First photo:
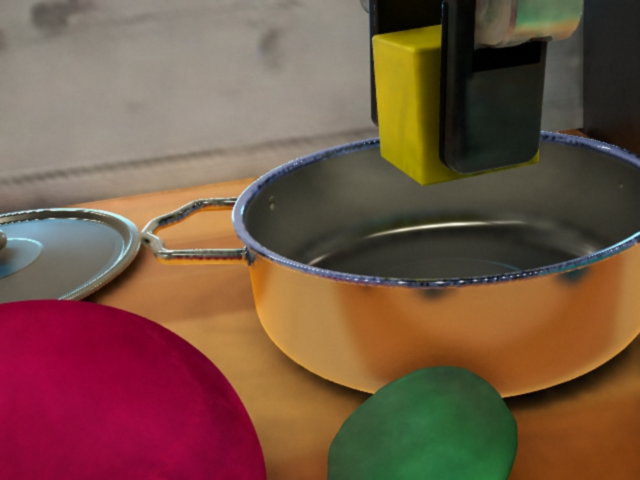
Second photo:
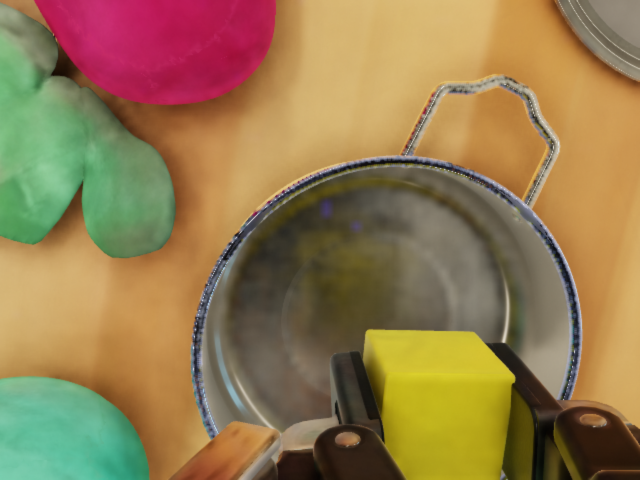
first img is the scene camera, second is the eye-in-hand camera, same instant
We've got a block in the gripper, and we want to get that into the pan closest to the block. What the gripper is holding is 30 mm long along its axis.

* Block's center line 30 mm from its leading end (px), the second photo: [452, 441]
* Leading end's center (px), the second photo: [413, 385]
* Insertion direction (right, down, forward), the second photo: [-0.12, -0.19, 0.97]
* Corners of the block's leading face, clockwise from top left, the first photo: [380, 157], [486, 137], [540, 164], [419, 188]
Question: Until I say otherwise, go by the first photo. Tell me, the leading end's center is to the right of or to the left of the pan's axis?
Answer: Right
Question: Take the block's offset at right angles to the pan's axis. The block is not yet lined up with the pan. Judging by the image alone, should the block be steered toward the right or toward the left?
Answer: Toward the left
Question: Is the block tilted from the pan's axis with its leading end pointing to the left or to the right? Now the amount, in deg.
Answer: Right, 1°
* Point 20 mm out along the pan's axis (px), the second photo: [413, 388]
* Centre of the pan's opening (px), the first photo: [442, 186]
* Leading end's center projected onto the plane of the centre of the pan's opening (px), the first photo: [456, 176]
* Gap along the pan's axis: 4.0 mm
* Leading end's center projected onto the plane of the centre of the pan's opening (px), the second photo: [409, 379]
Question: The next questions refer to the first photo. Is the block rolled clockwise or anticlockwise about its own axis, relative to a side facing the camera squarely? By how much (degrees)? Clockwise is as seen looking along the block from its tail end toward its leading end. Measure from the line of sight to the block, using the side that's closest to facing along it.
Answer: Anticlockwise, 23°
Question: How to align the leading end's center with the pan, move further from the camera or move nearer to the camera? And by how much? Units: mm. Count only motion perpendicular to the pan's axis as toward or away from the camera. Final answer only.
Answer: Nearer, 6.8 mm
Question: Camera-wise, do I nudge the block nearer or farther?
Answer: nearer
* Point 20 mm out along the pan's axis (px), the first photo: [438, 102]
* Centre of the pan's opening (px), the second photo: [393, 356]
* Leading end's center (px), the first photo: [456, 160]
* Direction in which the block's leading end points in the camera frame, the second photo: [-0.13, -0.18, 0.98]
